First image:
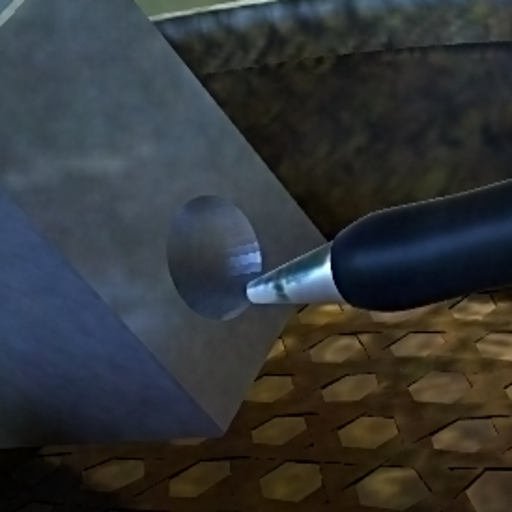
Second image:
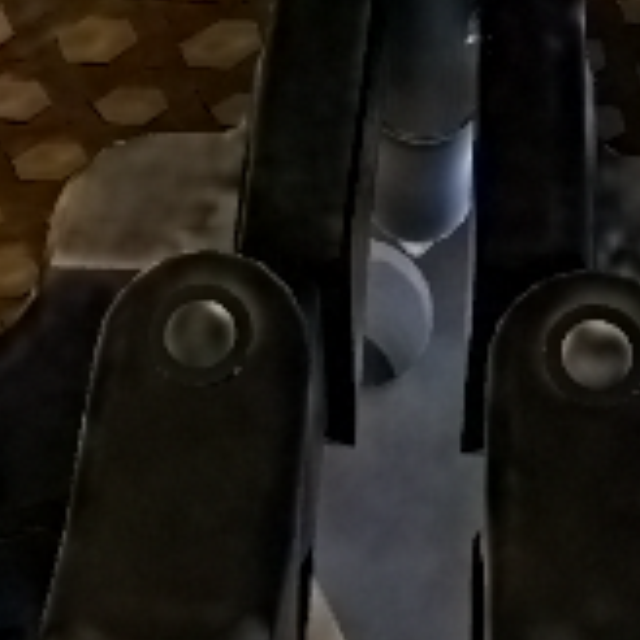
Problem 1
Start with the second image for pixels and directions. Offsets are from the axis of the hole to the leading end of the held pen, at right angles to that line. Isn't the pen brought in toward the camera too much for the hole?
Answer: No
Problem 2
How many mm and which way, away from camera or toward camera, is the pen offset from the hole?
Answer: 6 mm away from the camera.
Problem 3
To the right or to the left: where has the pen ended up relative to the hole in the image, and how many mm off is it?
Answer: To the right, 3 mm
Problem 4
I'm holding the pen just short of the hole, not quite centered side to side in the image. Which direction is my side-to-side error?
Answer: Rightward.
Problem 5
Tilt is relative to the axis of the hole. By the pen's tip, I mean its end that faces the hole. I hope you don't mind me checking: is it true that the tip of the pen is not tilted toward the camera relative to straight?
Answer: Yes
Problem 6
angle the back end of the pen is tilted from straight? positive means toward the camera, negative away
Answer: +3°
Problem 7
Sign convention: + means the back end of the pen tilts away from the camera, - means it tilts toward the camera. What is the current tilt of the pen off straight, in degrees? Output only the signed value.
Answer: -3
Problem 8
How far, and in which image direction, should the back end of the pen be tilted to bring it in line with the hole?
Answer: 5° to the right
